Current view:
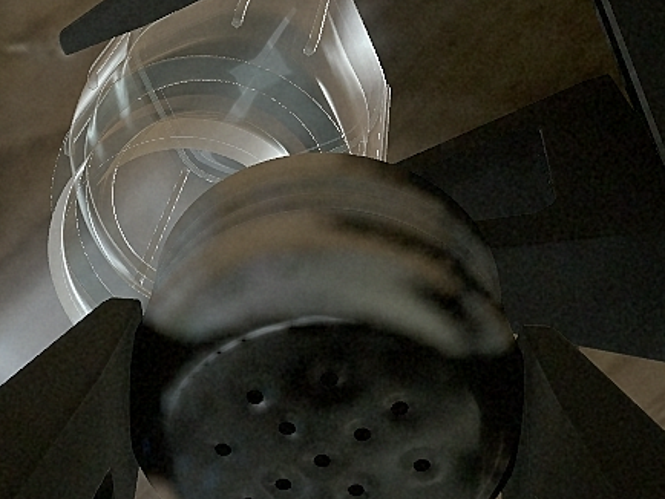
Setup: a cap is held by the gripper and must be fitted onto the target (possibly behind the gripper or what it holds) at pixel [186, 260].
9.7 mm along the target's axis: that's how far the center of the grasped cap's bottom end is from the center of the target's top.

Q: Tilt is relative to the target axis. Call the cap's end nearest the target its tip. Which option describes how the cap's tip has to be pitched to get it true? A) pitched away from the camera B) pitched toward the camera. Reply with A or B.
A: A

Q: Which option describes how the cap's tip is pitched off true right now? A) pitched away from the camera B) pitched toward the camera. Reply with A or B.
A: B

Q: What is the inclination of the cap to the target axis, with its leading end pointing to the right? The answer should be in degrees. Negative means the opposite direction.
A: -2.6
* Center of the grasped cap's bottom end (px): [325, 303]
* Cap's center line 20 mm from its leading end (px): [321, 447]
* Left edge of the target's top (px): [47, 231]
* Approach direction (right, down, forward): [0.08, -0.28, 0.96]
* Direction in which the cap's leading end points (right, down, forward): [0.07, -0.46, 0.89]
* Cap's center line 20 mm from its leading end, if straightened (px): [320, 407]
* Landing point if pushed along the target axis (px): [327, 264]
